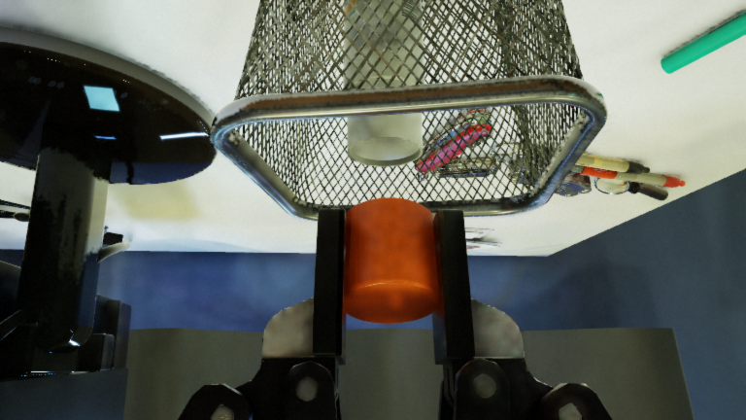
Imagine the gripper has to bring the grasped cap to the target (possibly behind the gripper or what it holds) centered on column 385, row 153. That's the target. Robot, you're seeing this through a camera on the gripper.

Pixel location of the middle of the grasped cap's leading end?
(387, 224)
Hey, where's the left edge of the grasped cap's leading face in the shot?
(340, 225)
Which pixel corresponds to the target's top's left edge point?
(346, 153)
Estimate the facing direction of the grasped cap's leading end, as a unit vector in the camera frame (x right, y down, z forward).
[-0.01, -0.82, 0.57]
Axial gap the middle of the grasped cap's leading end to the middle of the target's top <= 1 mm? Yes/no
No
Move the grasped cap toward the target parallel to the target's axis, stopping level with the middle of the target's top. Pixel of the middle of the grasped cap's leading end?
(386, 146)
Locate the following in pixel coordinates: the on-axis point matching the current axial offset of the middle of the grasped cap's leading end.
(386, 229)
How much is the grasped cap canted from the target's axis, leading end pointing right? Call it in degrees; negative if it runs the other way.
-1
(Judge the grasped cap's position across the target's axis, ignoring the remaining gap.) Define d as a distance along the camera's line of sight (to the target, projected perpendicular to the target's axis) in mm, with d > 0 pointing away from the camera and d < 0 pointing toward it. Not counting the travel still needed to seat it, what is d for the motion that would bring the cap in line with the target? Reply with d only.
5
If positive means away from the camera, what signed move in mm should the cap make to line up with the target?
+5 mm
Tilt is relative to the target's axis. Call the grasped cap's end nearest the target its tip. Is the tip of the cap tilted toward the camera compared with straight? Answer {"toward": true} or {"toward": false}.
{"toward": false}
